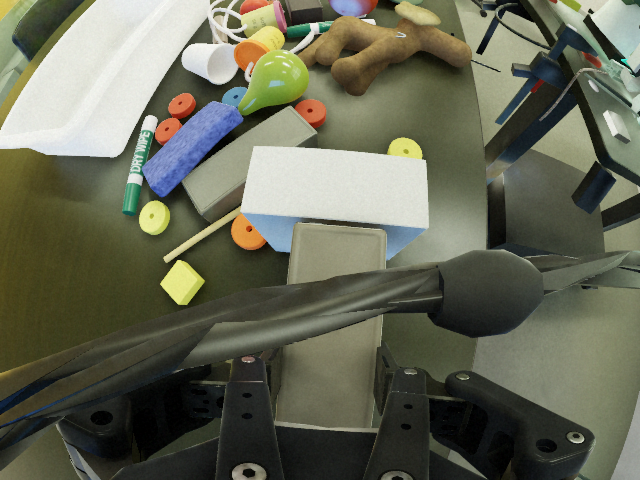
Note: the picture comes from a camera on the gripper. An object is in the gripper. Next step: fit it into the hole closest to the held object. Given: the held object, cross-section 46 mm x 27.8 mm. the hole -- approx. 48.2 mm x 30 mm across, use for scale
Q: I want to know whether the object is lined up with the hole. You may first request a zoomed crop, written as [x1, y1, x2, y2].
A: [180, 160, 500, 480]
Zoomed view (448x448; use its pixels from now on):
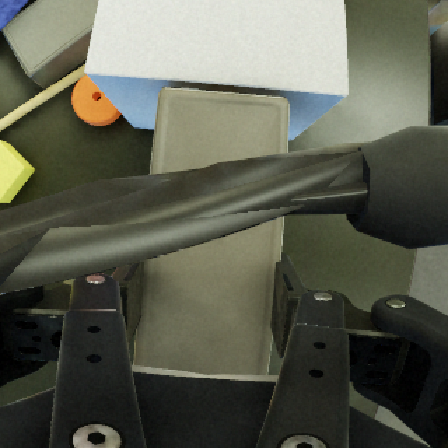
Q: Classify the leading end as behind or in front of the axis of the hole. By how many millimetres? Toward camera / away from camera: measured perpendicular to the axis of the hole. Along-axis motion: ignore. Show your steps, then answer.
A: Leading end at (222, 102), hole at (222, 101)
Gap along the axis ≈ 4.4 mm
Pushed straight in, it lands at (223, 91)
Its miss has a component of 10.4 px toward the viewer
Scale that way ≈ 0.69 px/mm
Offset = 10.4 / 0.69 = 15.1 mm
Answer: in front, 15.1 mm
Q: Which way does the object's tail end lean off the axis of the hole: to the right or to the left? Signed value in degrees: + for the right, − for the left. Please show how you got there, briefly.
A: Leading end at (222, 102)
50 mm back along its center line: (212, 236)
If it were straight, that would be at (210, 235)
The difference has a component of 1.4 px to the right
At about 2.78 px/mm, that's 1.4 / 2.78 = 0.5 mm
Its tail end leans asin(0.5 / 50) = 1° that way, so its leading end points to the left
Answer: 1
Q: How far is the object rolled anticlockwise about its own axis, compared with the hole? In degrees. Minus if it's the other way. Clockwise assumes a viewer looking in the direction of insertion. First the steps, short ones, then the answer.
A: Across its leading end, its midline runs from (162, 97) to (281, 107)
Matched to the hole, that would run from (163, 97) to (281, 106)
So it's rolled about 1° clockwise
Answer: -1
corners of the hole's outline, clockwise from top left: (161, 85), (286, 96), (273, 114), (168, 105)
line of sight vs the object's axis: 75°
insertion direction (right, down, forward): [0.10, -0.97, 0.23]
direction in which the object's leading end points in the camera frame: [0.09, -0.97, 0.24]
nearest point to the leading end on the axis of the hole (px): (221, 111)
